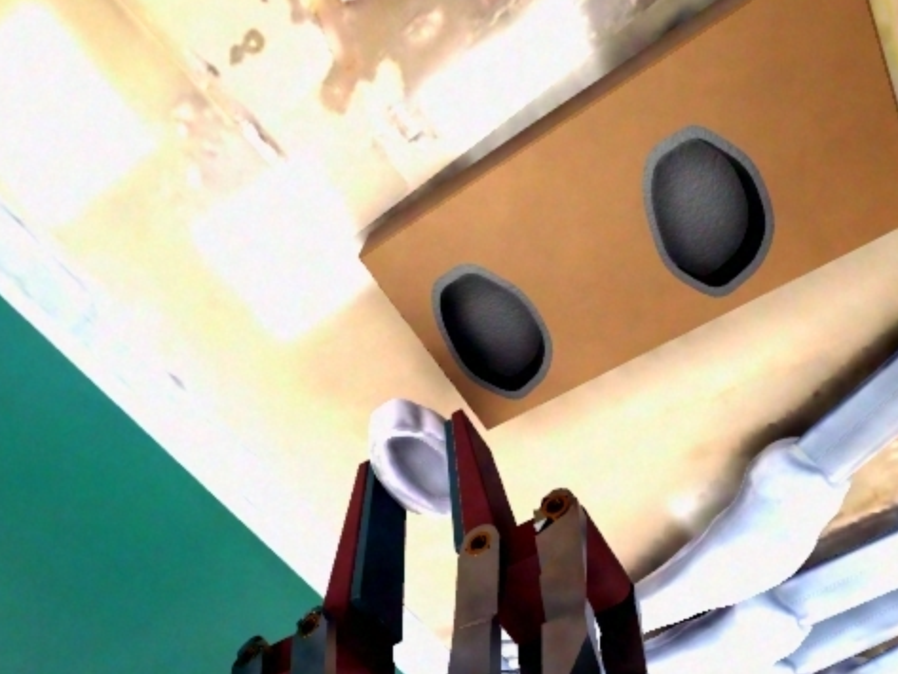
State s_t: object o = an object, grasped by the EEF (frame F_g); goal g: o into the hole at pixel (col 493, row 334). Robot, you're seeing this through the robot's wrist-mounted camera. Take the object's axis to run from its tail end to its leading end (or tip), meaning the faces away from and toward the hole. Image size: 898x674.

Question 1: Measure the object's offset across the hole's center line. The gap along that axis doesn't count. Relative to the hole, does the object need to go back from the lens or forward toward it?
Forward toward the lens, 36.8 mm.

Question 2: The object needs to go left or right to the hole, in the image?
Right

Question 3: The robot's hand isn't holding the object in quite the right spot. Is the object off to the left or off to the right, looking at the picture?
It's off to the left.

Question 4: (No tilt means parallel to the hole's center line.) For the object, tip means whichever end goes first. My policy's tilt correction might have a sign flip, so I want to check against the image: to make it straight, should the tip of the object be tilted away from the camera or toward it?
The tip should be tilted away from the camera.

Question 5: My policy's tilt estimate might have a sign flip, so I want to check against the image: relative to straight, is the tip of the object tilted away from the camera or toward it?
The tip is tilted toward the camera.

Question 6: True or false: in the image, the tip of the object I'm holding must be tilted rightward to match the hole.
True

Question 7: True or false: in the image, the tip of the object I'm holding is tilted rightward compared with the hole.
False

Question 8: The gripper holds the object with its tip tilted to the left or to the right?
The tip is tilted to the left.
